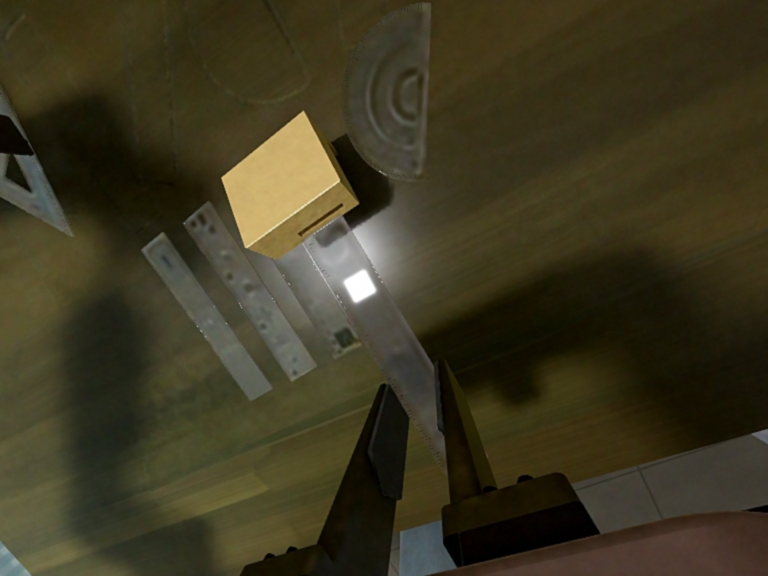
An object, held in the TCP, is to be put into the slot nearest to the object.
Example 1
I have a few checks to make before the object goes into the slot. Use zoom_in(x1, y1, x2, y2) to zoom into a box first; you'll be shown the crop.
zoom_in(150, 170, 430, 450)
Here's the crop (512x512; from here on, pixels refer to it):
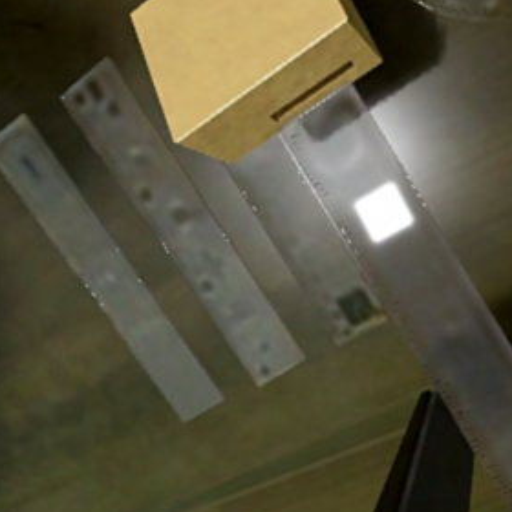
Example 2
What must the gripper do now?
Tilt the object's back end 6.4 deg left and 18.6 deg closer to the camera, pivoting on its leading end. Move the object 1.6 mm right. Then slide it straight in.
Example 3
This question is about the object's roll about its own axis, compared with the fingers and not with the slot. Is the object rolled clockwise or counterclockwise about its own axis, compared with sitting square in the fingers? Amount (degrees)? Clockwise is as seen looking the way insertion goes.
1.4 deg clockwise
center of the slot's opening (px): [313, 92]
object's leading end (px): [312, 104]
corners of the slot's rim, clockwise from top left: [268, 117], [350, 60], [358, 67], [278, 122]
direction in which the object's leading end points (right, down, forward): [-0.52, -0.86, -0.04]
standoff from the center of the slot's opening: 3.4 mm
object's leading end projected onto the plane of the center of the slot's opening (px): [308, 95]
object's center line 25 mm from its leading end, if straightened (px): [344, 172]
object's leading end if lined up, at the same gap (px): [317, 101]
